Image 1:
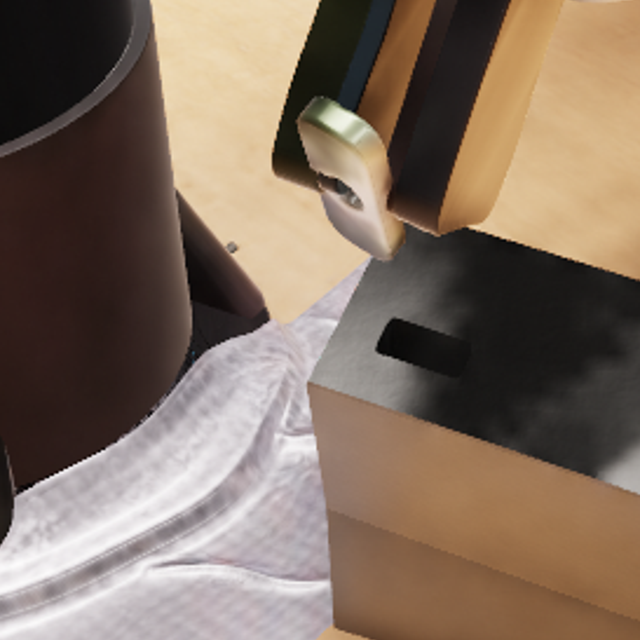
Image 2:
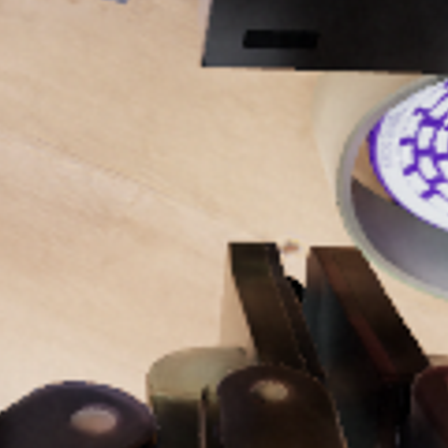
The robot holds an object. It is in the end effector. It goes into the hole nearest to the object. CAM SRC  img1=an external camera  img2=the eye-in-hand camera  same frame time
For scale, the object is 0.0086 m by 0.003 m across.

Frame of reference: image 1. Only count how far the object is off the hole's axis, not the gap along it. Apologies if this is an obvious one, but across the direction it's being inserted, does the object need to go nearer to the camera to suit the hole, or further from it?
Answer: further
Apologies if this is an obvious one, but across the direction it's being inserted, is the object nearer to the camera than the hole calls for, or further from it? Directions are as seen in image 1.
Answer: nearer
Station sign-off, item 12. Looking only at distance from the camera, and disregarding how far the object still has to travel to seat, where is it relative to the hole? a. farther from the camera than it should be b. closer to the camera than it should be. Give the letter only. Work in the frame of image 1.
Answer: b
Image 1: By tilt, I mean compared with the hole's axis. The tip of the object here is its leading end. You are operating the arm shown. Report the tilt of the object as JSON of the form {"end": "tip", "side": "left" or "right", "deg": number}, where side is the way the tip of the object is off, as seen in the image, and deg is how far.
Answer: {"end": "tip", "side": "right", "deg": 4.2}
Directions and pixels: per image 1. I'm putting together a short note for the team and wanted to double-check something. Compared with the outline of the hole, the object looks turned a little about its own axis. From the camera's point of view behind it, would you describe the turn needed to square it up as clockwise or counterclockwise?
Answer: Counterclockwise
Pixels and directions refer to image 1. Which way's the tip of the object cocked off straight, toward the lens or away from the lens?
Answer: Away
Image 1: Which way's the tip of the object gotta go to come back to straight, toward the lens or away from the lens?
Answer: Toward
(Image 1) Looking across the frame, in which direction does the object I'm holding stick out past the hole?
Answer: To the left.
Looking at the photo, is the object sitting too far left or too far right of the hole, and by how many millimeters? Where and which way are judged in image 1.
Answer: Too far left, 5.0 mm
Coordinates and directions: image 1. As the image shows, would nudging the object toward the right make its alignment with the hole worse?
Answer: No
